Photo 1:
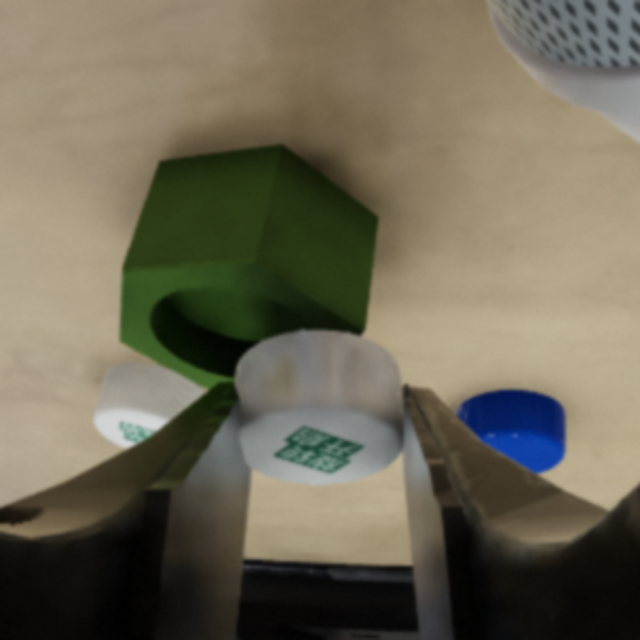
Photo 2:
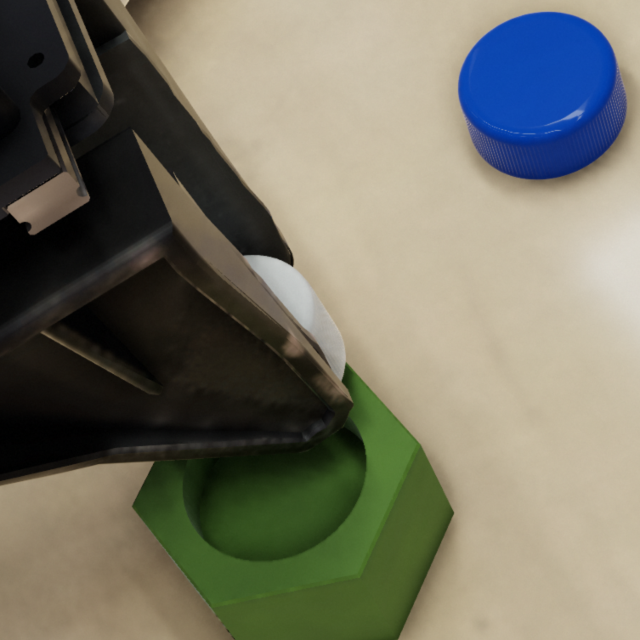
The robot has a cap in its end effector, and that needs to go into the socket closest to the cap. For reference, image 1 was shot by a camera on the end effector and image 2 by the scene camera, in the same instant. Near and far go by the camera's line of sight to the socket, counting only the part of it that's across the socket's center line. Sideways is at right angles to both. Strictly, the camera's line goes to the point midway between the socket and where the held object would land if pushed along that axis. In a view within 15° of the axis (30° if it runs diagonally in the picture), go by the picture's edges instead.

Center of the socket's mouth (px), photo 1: (233, 337)
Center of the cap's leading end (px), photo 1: (318, 376)
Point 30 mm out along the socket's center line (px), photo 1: (201, 491)
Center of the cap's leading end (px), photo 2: (262, 377)
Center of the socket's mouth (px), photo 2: (273, 474)
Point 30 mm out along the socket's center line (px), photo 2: (218, 385)
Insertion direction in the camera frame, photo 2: [0.25, 0.47, 0.85]
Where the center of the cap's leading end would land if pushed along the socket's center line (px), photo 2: (268, 388)
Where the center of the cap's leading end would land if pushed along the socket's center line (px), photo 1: (320, 359)

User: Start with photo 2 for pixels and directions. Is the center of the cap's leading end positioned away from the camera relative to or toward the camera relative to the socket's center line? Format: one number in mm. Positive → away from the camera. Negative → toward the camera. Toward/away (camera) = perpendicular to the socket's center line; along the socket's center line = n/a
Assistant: 15.2

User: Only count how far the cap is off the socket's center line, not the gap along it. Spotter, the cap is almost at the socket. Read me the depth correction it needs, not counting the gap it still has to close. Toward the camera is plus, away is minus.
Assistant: +15.2 mm

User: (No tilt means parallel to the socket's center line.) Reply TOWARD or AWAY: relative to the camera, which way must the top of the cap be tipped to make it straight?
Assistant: TOWARD

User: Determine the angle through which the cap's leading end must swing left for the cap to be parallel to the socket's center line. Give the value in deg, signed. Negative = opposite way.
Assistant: 3
